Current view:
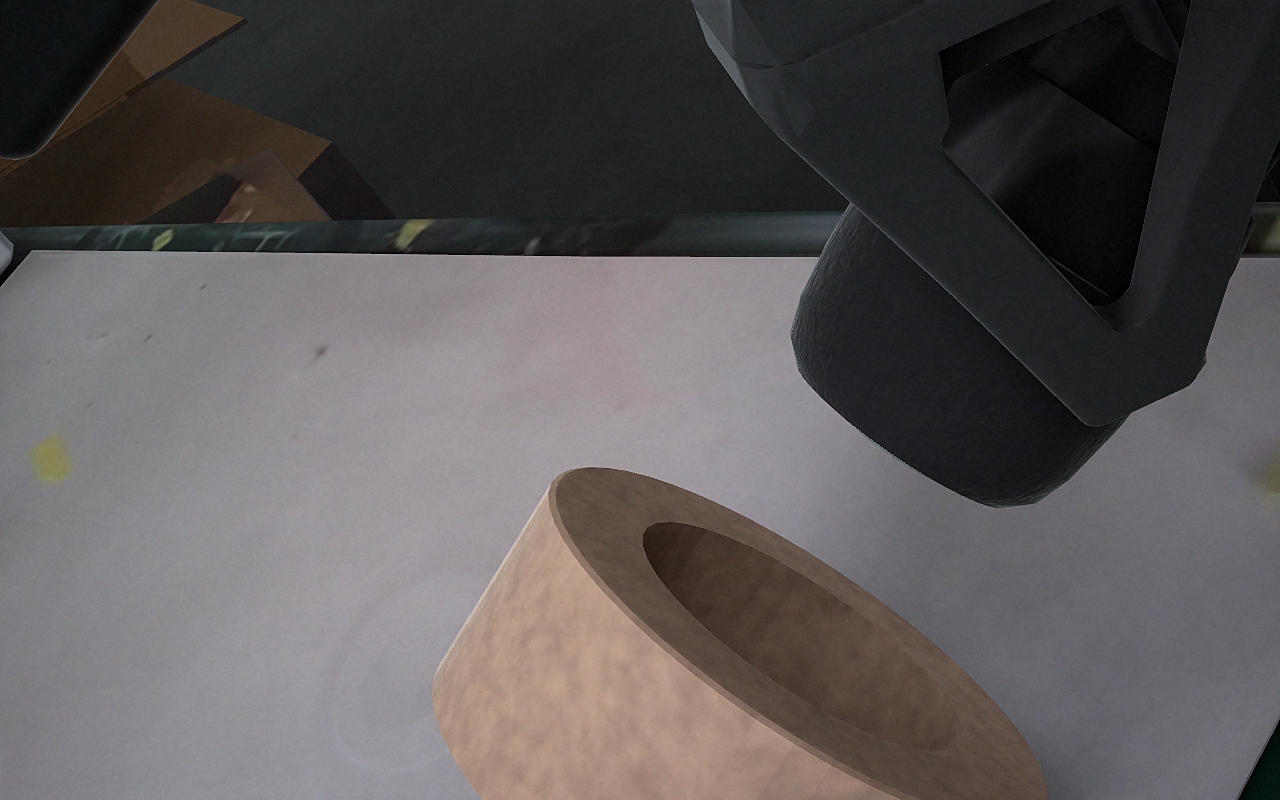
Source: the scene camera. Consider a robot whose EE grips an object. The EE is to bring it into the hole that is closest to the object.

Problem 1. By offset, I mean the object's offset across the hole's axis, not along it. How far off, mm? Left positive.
3.8 mm
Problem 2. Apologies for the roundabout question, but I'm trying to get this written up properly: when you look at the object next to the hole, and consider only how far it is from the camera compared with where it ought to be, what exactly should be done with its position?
Move it farther from the camera
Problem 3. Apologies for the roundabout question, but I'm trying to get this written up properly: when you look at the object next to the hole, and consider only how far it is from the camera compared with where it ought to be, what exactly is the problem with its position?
It's too close to the camera
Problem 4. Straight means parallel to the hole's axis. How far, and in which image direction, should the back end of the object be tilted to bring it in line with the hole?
2° to the left
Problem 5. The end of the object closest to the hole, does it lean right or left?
It leans left.
